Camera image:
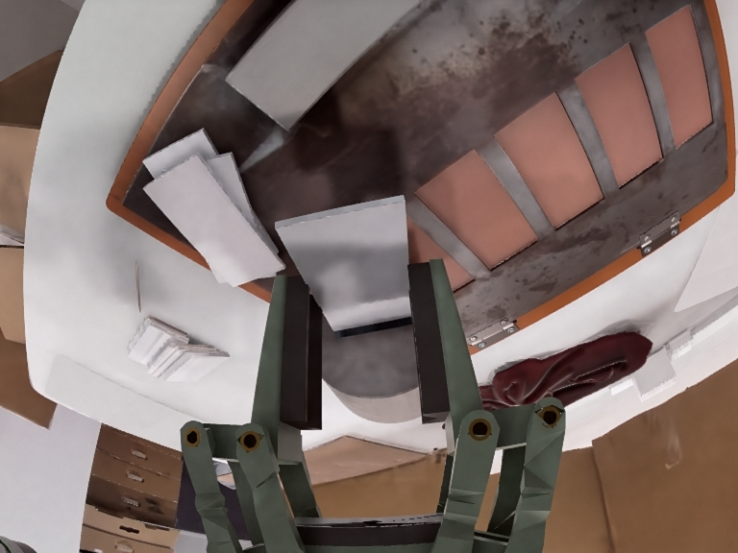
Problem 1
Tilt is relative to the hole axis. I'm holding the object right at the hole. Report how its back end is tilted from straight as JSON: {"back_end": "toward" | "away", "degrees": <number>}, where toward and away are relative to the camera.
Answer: {"back_end": "toward", "degrees": 13}

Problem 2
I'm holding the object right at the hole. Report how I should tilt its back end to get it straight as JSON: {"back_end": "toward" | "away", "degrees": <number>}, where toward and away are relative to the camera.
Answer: {"back_end": "away", "degrees": 13}

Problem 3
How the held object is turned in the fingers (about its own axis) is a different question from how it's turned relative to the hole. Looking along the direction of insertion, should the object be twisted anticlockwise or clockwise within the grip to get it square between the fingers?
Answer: clockwise

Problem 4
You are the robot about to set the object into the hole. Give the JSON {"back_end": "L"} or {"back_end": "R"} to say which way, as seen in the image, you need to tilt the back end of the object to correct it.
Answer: {"back_end": "L"}

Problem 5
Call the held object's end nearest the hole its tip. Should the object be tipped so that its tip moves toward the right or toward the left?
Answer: Its tip should move toward the right.

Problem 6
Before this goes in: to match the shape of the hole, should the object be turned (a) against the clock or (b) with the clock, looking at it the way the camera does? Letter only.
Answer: b

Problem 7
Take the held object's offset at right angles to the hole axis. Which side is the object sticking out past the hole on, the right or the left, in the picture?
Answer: left
